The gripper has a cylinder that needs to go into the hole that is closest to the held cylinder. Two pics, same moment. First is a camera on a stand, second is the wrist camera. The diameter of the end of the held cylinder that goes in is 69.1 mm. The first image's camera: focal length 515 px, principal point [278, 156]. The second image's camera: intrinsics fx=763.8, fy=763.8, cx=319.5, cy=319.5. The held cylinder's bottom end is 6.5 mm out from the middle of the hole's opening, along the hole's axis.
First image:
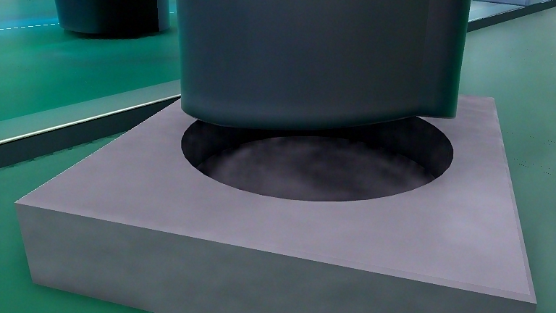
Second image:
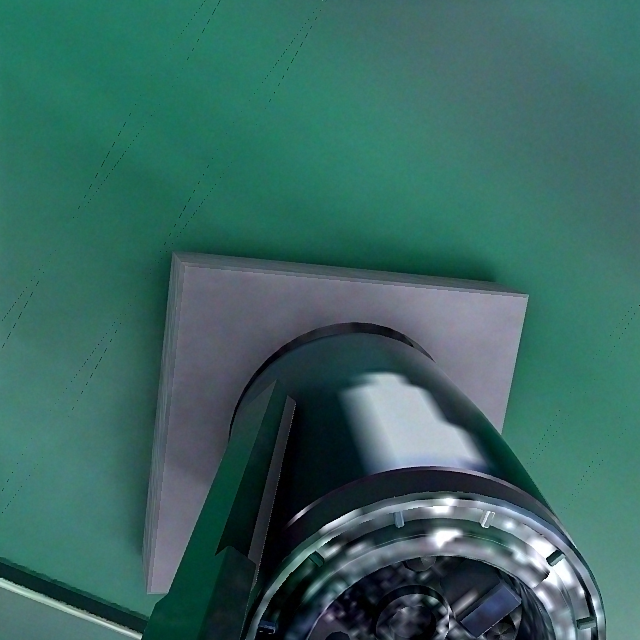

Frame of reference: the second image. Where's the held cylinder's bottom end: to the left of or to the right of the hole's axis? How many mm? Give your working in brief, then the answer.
Leading end at [350, 446], hole at [345, 437]
Gap along the axis ≈ 6.5 mm
Pushed straight in, it lands at [343, 438]
Its miss has a component of 2.2 px to the left
Scale that way ≈ 3.23 px/mm
Offset = 2.2 / 3.23 = 0.7 mm
=> left, 0.7 mm

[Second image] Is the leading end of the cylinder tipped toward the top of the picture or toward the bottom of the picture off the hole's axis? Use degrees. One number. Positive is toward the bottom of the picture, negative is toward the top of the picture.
-1

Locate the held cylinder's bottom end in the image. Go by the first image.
[315, 112]

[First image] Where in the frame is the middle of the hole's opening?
[315, 136]

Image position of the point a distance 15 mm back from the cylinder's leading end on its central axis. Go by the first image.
[318, 53]

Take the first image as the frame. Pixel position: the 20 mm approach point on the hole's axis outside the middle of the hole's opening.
[318, 61]

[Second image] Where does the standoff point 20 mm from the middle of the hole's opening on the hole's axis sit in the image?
[369, 465]

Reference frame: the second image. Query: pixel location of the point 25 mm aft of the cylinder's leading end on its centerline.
[364, 487]

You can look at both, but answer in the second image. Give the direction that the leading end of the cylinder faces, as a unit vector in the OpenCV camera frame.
[-0.11, -0.26, 0.96]

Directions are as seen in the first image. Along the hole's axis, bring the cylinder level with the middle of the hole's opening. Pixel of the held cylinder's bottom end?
[314, 135]
